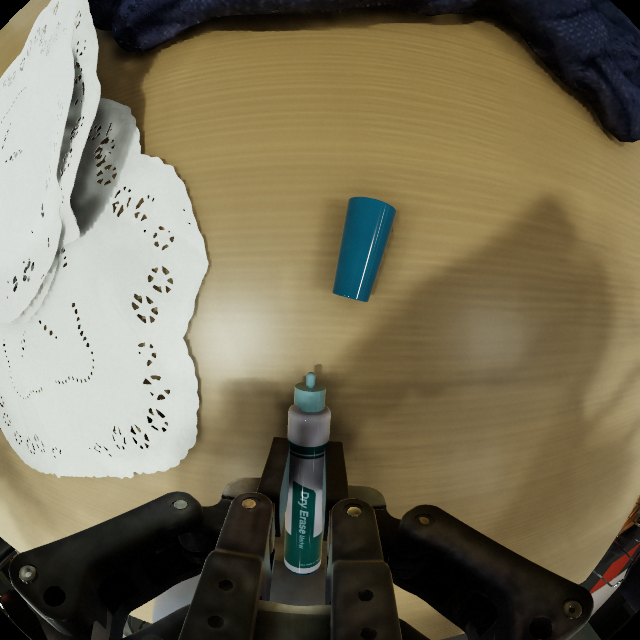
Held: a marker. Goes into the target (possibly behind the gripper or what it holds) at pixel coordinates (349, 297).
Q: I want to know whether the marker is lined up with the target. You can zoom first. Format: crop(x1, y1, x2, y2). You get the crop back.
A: crop(240, 220, 480, 460)
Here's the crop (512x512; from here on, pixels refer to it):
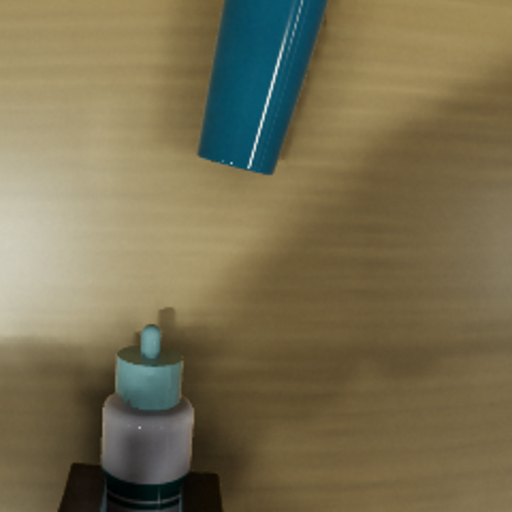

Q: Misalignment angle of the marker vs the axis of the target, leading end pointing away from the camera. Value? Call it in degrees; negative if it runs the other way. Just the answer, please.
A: 0

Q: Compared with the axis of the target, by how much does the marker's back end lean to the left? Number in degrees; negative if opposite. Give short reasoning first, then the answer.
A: Leading end at (151, 324)
30 mm back along its center line: (144, 474)
If it were straight, that would be at (114, 469)
The difference has a component of 29.8 px to the right
At about 5.32 px/mm, that's 29.8 / 5.32 = 5.6 mm
Its back end leans asin(5.6 / 30) = 11° that way, so its leading end points to the left
So: -11
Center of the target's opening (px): (234, 166)
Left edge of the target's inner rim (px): (199, 157)
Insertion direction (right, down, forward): [0.24, -0.96, -0.12]

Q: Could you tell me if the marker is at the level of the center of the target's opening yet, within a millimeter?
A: No
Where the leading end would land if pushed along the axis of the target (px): (194, 155)
